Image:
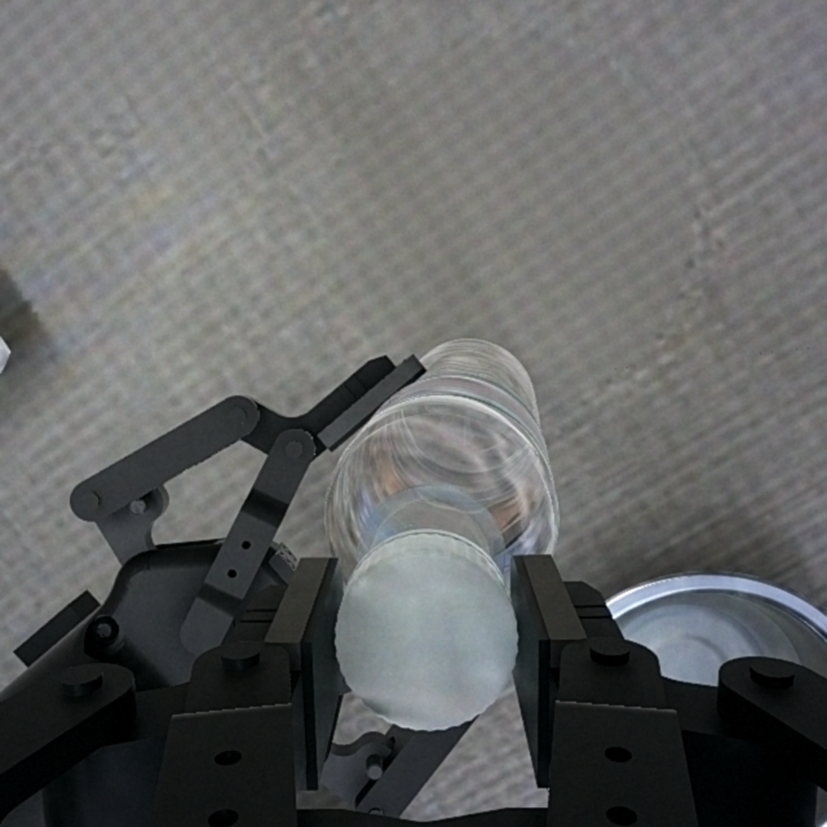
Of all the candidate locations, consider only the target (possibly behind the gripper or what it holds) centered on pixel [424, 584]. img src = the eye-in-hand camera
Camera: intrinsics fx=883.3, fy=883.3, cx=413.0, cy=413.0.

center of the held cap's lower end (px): (426,614)
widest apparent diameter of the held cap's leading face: 171 px
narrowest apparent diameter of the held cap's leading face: 168 px
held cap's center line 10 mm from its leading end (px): (425,630)
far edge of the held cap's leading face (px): (409,697)
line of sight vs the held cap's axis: 15.2°
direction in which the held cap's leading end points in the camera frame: [0.03, -0.04, 1.00]
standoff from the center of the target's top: 14.2 mm
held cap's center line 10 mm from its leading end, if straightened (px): (421,638)
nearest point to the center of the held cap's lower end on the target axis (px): (417,614)
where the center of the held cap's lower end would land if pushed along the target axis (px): (432,585)
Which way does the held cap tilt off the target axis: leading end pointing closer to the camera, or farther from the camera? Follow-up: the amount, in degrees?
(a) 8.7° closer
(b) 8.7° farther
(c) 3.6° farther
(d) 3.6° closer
b
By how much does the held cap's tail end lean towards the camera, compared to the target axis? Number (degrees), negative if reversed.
8.7
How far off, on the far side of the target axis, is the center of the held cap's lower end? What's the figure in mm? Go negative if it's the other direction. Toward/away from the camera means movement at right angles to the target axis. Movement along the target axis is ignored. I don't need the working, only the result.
-0.3
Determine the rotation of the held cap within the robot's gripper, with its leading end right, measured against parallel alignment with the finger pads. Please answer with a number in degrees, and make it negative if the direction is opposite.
0.8
